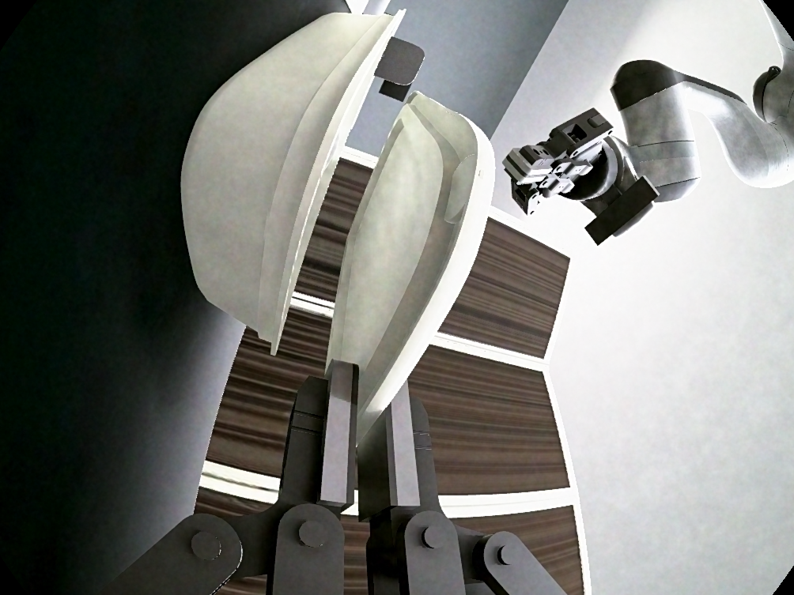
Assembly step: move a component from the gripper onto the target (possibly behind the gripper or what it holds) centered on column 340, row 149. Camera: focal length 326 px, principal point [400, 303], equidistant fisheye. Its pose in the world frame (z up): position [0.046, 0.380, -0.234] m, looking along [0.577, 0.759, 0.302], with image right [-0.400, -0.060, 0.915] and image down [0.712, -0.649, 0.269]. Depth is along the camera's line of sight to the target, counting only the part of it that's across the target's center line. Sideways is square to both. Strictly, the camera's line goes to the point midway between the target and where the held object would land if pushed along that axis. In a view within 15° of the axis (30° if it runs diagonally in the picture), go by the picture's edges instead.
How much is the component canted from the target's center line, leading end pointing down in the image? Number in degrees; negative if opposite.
0
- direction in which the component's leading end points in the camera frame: [-0.92, -0.27, -0.29]
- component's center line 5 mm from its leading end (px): [380, 221]
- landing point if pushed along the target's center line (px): [320, 201]
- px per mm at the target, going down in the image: 2.0
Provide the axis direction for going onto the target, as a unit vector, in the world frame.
[0.00, 0.00, -1.00]
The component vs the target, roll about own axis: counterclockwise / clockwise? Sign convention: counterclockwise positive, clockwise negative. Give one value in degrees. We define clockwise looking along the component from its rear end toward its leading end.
-21
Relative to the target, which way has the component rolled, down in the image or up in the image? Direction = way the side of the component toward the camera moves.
up
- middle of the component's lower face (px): [370, 217]
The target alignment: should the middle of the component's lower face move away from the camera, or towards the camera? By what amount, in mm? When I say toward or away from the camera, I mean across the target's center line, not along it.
Hard to tell from this view: probably between 3 mm away and 28 mm away. I'd look again from closer, or from another side.
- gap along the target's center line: 24 mm
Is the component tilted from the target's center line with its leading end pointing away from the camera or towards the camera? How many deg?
away, 1 degree
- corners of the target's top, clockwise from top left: [406, 4], [271, 374], [322, 156], [343, 148]
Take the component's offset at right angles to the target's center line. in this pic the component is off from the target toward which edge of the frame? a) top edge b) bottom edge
b
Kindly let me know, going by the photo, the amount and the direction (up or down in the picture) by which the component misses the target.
Down, 26 mm
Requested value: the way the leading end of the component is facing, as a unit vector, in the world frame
[0.01, 0.01, -1.00]
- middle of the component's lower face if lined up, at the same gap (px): [386, 165]
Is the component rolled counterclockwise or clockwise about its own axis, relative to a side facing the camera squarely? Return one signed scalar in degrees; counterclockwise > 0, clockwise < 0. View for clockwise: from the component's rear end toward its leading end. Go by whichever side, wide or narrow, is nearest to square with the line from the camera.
24
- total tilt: 1 degree
